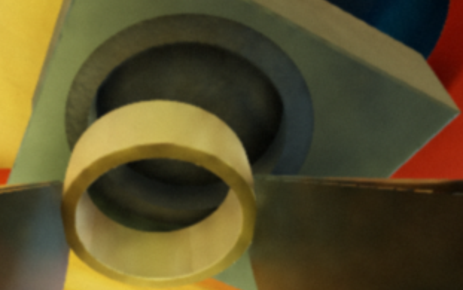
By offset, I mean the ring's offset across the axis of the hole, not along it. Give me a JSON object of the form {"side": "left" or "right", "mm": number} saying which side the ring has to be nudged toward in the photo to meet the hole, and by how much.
{"side": "right", "mm": 4.5}

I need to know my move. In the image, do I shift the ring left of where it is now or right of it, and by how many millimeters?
Right of it, 4.5 mm

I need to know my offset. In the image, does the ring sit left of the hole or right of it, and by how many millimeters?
Left of it, 4.5 mm

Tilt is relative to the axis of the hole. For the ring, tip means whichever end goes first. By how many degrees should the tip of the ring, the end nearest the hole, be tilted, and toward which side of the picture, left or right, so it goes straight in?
5.8° to the right

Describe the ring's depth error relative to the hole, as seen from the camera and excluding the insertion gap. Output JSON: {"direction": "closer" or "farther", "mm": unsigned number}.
{"direction": "farther", "mm": 9.9}

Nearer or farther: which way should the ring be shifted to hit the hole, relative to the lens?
Nearer
